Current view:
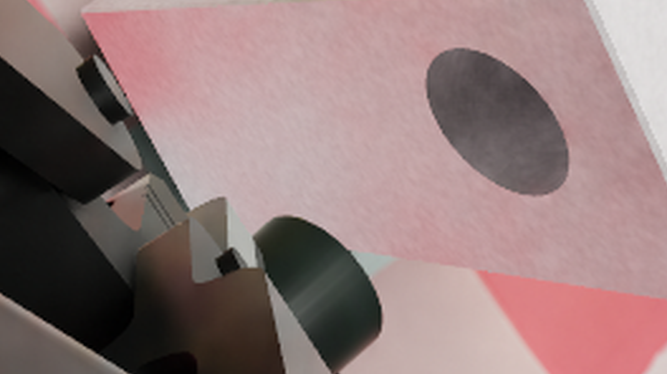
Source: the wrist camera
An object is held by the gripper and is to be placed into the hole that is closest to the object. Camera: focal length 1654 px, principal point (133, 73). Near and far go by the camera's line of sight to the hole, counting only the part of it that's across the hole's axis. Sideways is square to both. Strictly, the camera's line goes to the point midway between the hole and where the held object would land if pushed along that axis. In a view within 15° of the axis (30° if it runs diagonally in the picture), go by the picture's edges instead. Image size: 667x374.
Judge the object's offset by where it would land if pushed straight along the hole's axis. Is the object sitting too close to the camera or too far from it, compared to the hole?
Too far
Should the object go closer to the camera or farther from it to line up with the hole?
Closer
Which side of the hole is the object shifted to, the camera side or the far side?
The far side, 3 mm.
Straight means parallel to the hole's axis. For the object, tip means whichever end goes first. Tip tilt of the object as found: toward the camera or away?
As found, the tip is tilted 4° away from the camera.
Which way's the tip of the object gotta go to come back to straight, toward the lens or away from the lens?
Toward
